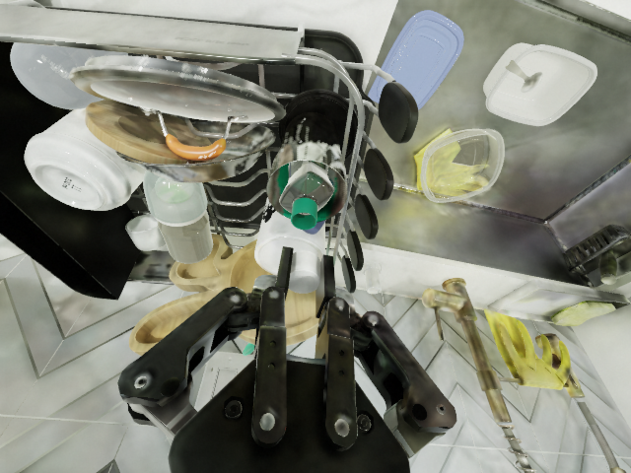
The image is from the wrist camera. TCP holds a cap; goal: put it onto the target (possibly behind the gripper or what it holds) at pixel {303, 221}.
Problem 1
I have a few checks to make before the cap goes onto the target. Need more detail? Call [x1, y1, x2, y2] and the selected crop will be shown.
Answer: [240, 210, 350, 320]
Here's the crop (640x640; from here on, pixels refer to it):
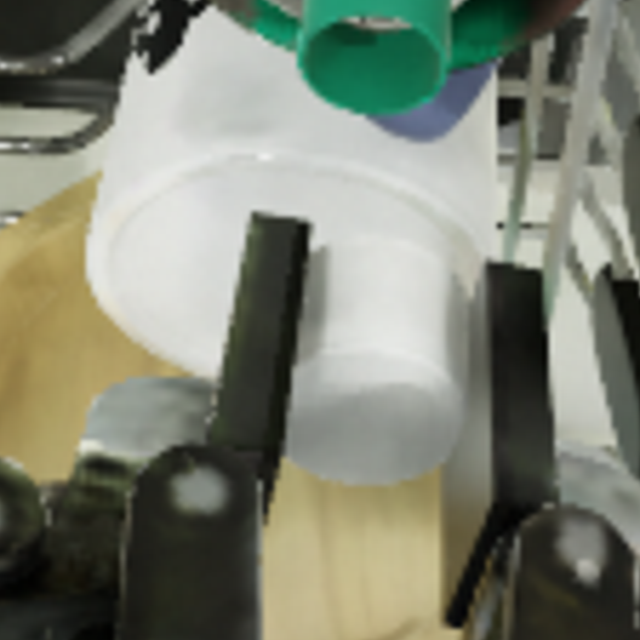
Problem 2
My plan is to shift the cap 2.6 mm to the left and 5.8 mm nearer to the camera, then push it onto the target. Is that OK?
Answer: Not yet. Swing the cap's tail end 11° further from the camera, pivoting on its leading end. Then make that move, and slide it straight on.
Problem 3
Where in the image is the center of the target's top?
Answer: [372, 65]
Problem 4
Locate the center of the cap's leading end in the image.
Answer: [371, 307]
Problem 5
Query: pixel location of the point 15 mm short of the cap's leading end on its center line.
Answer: [367, 401]
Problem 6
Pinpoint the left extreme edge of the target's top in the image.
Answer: [295, 58]
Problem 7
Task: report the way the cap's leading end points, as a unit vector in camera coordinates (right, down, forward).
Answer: [-0.01, -0.63, 0.78]
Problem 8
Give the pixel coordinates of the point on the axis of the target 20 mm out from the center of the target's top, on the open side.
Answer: [361, 181]
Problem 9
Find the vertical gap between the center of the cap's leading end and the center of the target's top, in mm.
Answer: 34.7 mm
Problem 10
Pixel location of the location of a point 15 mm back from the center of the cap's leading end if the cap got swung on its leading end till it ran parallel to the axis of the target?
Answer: [362, 415]
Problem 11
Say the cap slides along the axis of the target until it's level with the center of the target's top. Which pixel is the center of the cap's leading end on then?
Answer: [389, 96]
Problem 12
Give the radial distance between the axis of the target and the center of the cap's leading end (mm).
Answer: 6.3 mm
